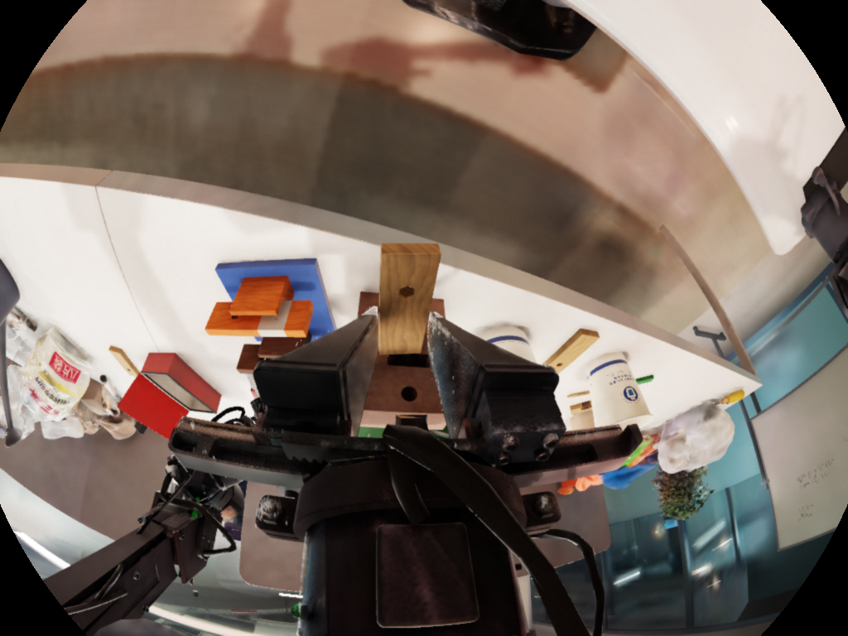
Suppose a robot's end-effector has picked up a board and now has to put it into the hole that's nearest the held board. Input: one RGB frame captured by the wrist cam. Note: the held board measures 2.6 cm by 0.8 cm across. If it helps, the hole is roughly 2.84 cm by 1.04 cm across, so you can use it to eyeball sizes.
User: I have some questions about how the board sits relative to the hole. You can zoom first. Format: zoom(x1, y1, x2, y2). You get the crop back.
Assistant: zoom(310, 220, 470, 380)
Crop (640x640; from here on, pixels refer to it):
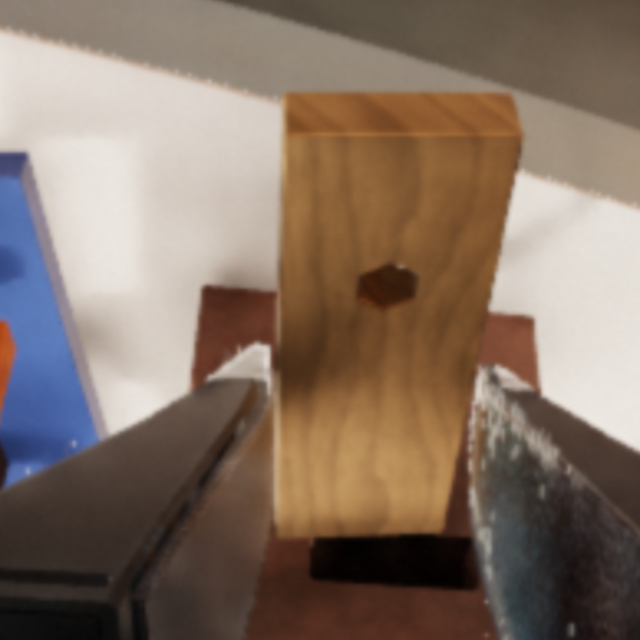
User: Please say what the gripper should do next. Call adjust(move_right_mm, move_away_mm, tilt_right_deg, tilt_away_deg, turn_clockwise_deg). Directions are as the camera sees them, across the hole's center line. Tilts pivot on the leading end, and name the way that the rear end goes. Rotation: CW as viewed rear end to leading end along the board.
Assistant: adjust(7.4, 2.7, 4, 0, 5)
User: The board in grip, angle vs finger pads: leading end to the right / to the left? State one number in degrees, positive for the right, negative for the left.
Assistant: 0
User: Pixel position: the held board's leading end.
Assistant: x=358, y=516
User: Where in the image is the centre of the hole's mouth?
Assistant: x=395, y=558
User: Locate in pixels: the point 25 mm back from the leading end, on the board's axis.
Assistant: x=368, y=419
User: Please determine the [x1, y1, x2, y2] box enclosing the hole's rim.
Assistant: [309, 526, 479, 591]
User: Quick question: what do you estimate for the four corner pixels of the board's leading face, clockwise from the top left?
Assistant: x=274, y=497, x=437, y=491, x=443, y=534, x=276, y=541
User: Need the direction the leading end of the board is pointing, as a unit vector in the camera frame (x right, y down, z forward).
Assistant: [-0.12, 0.62, 0.78]
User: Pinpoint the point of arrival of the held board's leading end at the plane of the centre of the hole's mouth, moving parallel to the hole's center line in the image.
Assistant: x=348, y=561
